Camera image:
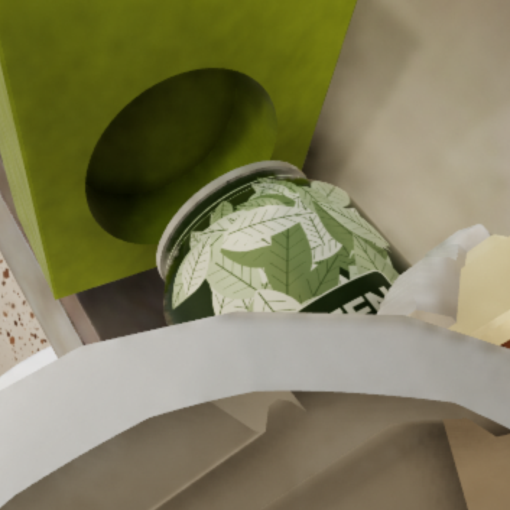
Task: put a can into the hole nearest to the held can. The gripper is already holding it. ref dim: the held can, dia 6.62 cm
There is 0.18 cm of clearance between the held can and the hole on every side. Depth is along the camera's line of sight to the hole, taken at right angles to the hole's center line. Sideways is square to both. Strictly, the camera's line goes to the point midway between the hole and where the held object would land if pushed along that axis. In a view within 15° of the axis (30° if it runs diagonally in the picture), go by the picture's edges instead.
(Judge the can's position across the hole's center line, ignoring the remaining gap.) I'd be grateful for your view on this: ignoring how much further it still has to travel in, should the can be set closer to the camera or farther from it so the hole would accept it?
closer

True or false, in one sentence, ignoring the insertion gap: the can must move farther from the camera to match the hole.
False, it must not move farther from the camera.

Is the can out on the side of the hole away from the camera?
Yes

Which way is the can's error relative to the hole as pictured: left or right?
Right
